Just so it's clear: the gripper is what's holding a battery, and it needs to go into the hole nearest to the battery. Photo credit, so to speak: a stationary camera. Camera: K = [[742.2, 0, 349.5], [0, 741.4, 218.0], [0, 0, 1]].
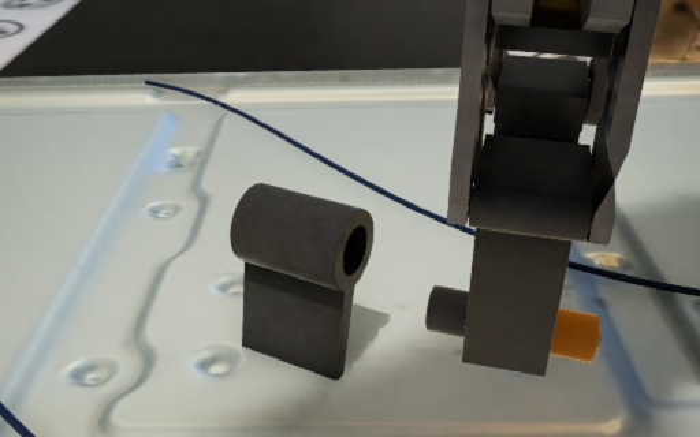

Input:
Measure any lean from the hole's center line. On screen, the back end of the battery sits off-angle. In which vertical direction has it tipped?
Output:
Up
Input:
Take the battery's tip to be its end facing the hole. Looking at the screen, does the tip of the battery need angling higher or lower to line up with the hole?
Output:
Higher
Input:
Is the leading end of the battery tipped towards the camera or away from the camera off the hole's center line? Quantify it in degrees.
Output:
12.6° towards
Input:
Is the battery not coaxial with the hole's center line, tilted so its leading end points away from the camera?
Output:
No
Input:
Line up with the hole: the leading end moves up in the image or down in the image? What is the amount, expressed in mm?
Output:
10.4 mm up
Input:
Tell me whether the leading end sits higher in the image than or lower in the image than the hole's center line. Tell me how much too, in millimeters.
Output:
10.4 mm lower
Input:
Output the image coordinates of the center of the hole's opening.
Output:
(355, 250)
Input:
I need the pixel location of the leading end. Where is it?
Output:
(428, 307)
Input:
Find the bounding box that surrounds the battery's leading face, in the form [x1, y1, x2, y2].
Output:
[423, 284, 432, 330]
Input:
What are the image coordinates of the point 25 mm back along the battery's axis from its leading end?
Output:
(511, 323)
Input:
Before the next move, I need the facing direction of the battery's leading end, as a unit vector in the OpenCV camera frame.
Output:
[-0.97, -0.16, 0.19]
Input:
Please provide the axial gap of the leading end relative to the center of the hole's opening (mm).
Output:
27.8
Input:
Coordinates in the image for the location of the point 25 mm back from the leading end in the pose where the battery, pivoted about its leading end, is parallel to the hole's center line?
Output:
(508, 331)
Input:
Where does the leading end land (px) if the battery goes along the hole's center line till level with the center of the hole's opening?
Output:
(347, 282)
